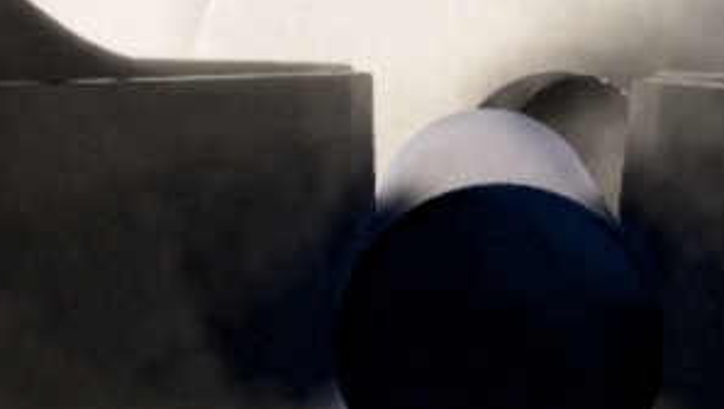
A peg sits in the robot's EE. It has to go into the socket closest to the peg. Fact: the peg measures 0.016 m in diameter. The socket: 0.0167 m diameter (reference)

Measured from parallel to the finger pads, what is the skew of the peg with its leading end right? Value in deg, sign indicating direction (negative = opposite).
-1
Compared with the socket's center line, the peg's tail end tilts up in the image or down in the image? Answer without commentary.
Down
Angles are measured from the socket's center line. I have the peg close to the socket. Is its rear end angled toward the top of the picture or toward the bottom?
Bottom
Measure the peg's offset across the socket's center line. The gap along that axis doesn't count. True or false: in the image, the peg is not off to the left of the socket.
False
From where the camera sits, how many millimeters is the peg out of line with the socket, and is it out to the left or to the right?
4 mm, to the left
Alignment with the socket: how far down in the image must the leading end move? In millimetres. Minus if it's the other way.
-2
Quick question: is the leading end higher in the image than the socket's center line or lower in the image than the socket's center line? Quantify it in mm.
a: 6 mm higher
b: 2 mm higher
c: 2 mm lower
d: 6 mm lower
c
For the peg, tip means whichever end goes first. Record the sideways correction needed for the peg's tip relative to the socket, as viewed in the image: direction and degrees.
Right, 16°
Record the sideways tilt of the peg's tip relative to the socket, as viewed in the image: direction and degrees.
Left, 16°
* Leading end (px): (486, 217)
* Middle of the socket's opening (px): (558, 186)
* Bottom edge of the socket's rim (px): (557, 299)
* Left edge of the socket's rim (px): (448, 184)
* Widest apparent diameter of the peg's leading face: 221 px
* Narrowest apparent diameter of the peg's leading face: 217 px
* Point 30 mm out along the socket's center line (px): (446, 212)
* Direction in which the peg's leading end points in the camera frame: [0.02, -0.12, 0.99]
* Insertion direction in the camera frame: [0.29, -0.06, 0.96]
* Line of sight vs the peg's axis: 7°
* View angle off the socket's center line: 13°
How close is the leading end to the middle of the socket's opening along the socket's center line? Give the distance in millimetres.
Unclear from nearly end-on: roughly 0 to 10 mm. A side view would settle it.
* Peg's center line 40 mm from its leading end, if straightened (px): (292, 268)
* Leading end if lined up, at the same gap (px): (544, 189)
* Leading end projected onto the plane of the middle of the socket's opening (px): (501, 213)
